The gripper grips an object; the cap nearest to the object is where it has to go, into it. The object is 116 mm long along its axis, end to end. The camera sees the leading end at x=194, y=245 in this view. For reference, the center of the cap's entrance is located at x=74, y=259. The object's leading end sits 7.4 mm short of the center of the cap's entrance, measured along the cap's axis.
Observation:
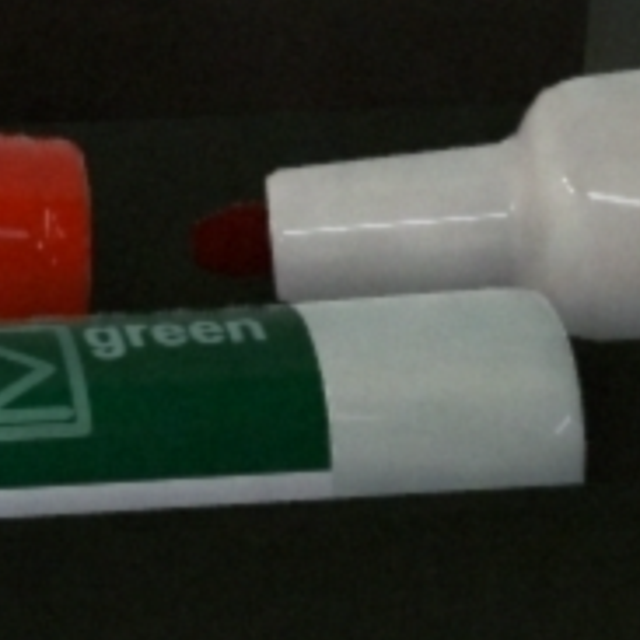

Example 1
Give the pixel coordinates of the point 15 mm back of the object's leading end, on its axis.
x=425, y=224

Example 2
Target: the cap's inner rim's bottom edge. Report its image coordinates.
x=73, y=364

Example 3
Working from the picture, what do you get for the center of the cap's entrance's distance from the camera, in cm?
38.2 cm

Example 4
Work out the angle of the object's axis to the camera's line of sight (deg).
88

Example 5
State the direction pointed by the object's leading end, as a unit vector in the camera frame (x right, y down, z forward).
[-0.99, 0.09, 0.05]

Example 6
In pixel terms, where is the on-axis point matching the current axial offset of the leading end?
x=187, y=261

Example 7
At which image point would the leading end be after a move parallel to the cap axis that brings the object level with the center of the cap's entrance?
x=80, y=243

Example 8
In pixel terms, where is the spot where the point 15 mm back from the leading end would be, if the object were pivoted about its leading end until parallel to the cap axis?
x=422, y=249

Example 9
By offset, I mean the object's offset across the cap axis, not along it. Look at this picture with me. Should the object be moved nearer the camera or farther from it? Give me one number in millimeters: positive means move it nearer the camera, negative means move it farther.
-2.7 mm

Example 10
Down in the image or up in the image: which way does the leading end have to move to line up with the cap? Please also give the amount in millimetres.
1.0 mm down

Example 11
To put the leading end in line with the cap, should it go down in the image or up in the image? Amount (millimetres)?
1.0 mm down

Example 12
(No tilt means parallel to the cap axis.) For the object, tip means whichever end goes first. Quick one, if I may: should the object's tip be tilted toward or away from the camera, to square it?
Toward
